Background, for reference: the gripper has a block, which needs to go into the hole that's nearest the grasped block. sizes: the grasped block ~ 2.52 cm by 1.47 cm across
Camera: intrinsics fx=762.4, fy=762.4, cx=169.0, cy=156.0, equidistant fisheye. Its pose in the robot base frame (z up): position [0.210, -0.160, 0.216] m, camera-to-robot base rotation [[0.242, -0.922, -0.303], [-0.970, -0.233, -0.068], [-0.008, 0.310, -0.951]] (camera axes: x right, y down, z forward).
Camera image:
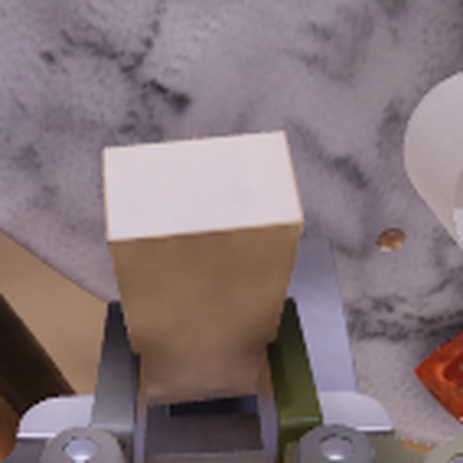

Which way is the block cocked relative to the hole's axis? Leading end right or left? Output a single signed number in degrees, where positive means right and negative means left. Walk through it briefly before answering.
Leading end at (200,369)
50 mm back along its center line: (200,269)
If it were straight, that would be at (194,215)
The difference has a component of 5.5 px right
At about 6.15 px/mm, that's 5.5 / 6.15 = 0.9 mm
Its tail end leans asin(0.9 / 50) = 1° that way, so its leading end points left
Answer: -1
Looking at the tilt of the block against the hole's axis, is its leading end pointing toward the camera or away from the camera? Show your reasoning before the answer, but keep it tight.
If it were straight, the block would be seen about 31° from end-on
It's seen about 19° from end-on
Its tail end leans 31 - 19 = 12° toward the camera, so its leading end points away from the camera
Answer: away
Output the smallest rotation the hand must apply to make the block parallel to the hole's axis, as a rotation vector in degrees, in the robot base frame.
[-4, 12, 1]
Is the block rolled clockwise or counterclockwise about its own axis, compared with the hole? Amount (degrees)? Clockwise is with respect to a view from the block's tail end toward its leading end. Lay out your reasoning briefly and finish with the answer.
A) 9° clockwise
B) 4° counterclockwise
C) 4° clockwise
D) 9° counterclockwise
Across its leading end, its midline runs from (142,374) to (257,362)
Matched to the hole, that would run from (142,371) to (258,366)
So it's rolled about 4° counterclockwise
Answer: B
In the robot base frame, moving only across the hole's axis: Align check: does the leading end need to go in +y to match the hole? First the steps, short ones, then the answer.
Move right ≈ 5.3 mm, along [0.28, -0.96, 0.04]
Move away from the camera ≈ -1.9 mm, along [0.42, 0.09, -0.90]
y: 5.3 × -0.96 + -1.9 × 0.09 = -5.3 mm
Answer: no
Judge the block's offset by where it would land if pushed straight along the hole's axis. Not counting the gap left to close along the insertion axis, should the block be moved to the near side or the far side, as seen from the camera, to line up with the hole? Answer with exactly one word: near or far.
near
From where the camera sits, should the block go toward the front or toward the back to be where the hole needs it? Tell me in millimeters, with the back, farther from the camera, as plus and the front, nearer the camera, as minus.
-1.9 mm
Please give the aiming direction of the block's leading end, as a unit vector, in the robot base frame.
[-0.76, -0.22, -0.61]
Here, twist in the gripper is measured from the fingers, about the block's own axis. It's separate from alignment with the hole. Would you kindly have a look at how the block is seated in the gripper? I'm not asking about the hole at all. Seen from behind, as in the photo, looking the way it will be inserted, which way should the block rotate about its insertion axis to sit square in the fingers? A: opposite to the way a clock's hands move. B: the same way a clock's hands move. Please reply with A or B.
B
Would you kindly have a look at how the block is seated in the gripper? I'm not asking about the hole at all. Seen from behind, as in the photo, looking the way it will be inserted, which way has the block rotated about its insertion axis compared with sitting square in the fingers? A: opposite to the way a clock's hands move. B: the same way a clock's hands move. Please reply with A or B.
A
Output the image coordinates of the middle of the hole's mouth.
(224,383)
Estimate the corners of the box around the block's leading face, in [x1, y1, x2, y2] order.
[140, 331, 262, 406]
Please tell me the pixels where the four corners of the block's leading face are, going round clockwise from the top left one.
(140,343), (253,331), (262,394), (145,406)
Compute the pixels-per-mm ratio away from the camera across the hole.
3.9
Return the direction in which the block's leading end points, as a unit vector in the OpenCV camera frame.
[0.04, 0.57, 0.82]
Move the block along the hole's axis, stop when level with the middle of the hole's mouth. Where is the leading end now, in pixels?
(200,376)
